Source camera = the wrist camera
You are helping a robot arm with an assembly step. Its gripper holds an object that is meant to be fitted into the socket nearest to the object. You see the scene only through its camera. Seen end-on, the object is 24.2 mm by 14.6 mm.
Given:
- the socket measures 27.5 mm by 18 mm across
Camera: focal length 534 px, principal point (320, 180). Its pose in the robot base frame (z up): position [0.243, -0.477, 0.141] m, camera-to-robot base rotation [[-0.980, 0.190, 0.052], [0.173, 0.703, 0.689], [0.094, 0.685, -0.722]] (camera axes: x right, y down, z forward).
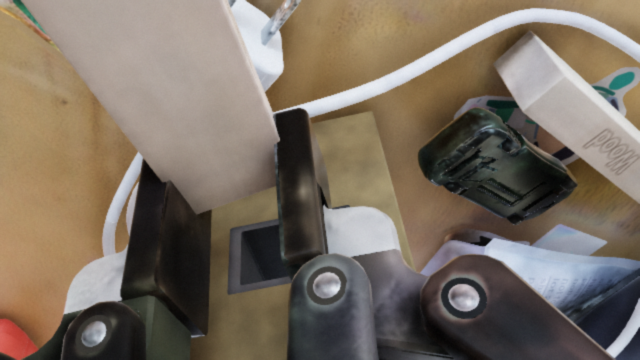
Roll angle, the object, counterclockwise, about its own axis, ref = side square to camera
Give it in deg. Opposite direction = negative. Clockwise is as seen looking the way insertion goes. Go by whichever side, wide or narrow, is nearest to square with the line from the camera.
-12
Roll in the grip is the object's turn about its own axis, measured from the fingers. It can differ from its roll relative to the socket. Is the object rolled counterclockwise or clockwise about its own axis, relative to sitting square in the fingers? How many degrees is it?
9° counterclockwise
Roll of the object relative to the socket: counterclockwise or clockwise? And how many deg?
9° counterclockwise
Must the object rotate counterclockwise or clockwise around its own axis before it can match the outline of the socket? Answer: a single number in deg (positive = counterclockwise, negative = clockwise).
-9
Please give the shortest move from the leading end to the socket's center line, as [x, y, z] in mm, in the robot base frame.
[-5.3, -0.1, -2.0]
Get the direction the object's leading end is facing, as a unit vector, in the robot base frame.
[-0.05, 0.98, -0.17]
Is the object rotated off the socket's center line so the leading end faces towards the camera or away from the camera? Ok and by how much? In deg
9° away
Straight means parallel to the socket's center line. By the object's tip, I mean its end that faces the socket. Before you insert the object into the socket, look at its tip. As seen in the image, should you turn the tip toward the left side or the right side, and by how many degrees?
The left side, 4 degrees
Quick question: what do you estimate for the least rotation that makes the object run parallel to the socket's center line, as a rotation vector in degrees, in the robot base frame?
[10, 0, -2]
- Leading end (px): (236, 173)
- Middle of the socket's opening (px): (291, 247)
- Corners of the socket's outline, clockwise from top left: (241, 231), (338, 212), (347, 265), (240, 285)
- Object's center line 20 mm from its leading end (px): (202, 113)
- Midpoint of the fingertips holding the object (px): (239, 153)
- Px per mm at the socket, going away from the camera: 2.9
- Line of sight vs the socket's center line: 41°
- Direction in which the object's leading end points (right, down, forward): [0.20, 0.56, 0.80]
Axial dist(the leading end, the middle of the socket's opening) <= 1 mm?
No
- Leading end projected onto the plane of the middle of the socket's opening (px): (271, 257)
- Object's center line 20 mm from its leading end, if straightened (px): (206, 100)
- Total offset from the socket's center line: 0.0057 m
